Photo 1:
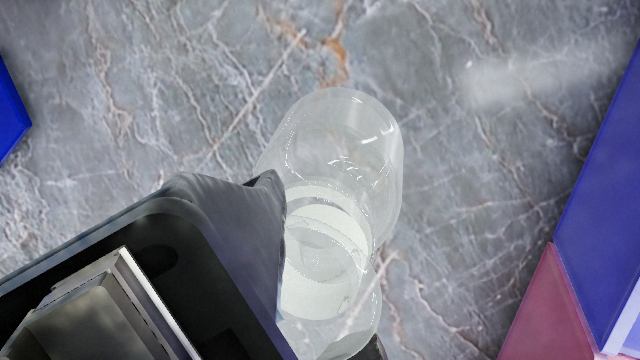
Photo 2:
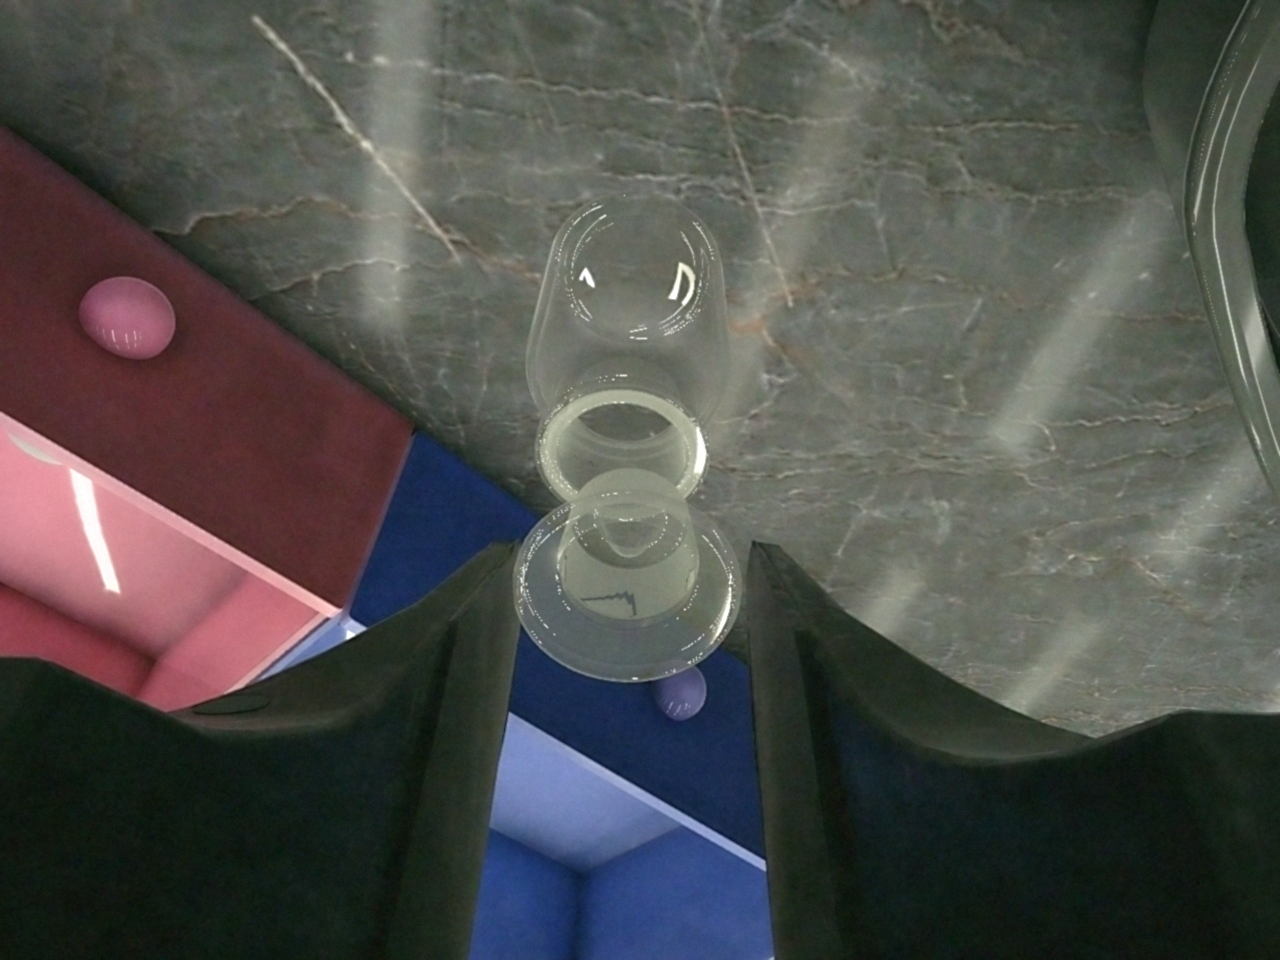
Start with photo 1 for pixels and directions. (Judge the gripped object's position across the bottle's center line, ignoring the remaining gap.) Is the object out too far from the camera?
No
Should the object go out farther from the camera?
Yes
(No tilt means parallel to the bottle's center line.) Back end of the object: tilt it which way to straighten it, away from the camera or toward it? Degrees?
Toward the camera, 6°
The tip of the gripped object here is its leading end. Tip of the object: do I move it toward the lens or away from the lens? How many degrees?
Away from the lens, 6°
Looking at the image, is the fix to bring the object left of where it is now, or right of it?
The fix is to bring it left.
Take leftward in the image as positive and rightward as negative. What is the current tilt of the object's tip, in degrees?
-8°
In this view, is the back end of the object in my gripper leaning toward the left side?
Yes
